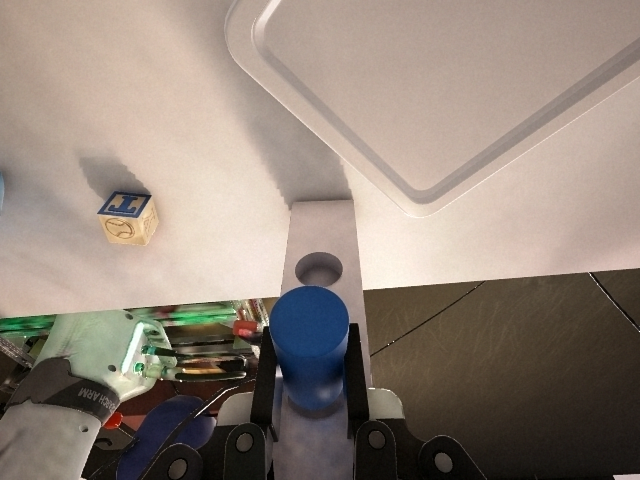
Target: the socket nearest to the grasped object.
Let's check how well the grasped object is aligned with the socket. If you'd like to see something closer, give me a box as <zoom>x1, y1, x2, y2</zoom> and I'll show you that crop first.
<zoom>200, 260, 420, 480</zoom>
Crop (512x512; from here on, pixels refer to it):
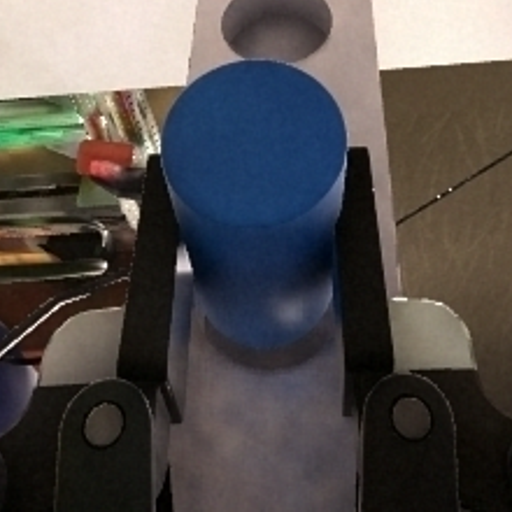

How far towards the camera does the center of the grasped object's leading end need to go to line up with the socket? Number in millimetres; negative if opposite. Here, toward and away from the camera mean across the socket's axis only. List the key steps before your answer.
Leading end at [265, 275], socket at [269, 289]
Gap along the axis ≈ 6.7 mm
Pushed straight in, it lands at [267, 288]
Its miss has a component of 1.1 px further from the camera
Scale that way ≈ 4.7 px/mm
Offset = 1.1 / 4.7 = 0.2 mm
=> 0.2

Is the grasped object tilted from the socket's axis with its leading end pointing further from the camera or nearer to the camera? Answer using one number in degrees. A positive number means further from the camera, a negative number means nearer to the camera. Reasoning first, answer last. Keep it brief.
If it were straight, the grasped object would be seen about 23° from end-on
It's seen about 20° from end-on
Its tail end leans 23 - 20 = 3° nearer to the camera, so its leading end points further from the camera
=> 3

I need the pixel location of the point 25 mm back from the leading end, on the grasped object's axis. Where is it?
[261, 224]

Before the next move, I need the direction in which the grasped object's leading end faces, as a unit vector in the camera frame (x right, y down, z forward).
[0.02, 0.69, 0.72]

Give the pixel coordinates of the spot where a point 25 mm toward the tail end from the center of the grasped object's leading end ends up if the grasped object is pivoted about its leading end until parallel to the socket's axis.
[256, 217]
